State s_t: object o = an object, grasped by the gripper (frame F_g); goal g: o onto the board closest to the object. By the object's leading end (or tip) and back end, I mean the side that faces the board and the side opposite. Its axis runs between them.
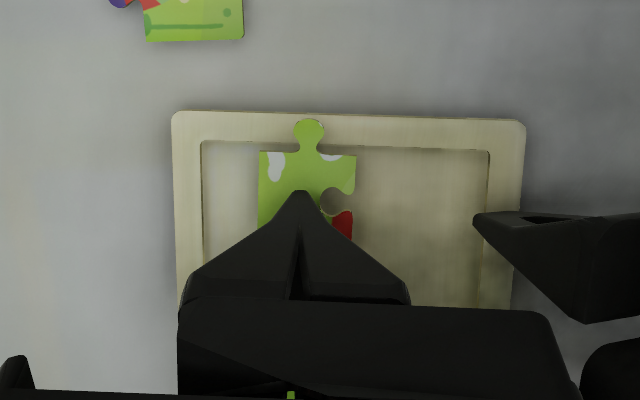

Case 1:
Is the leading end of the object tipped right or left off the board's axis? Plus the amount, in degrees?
Left, 1 degree

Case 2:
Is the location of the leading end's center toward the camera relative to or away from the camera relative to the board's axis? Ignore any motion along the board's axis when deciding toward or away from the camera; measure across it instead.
Toward

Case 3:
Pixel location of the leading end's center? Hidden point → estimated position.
[306, 198]

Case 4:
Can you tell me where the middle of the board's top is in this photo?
[341, 278]

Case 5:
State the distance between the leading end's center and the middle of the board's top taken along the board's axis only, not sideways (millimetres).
2.8 mm

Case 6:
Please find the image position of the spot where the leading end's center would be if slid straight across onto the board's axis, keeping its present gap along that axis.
[341, 281]

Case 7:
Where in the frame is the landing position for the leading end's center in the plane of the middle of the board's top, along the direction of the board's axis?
[306, 196]
